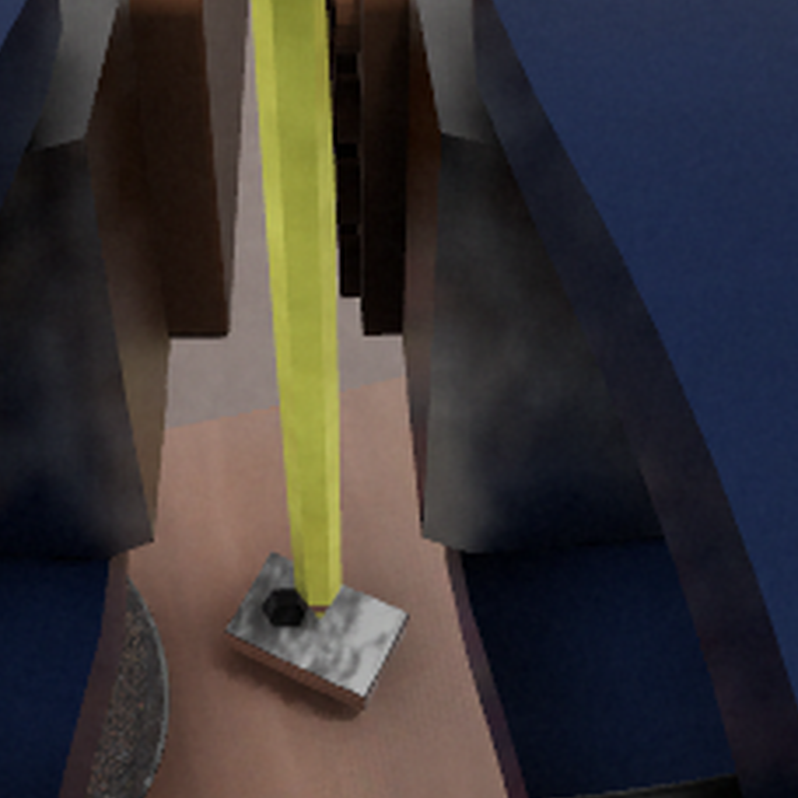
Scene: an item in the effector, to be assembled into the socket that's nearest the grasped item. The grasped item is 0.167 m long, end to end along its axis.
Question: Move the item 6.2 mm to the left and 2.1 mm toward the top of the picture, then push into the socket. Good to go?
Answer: Not yet. Tilt the item's top 12 deg toward the bottom of the picture, pivoting on its lower end. Then make that move, and push it straight in.
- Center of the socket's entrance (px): (285, 608)
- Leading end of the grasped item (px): (319, 615)
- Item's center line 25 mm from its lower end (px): (316, 555)
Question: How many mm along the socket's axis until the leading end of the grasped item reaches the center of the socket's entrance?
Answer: Unclear when looking along the axis: roughly 0 to 10 mm. A side view would settle it.
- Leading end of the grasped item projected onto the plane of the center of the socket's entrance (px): (320, 619)
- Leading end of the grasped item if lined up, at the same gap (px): (283, 603)
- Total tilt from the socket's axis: 12 deg
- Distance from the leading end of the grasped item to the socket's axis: 6.6 mm
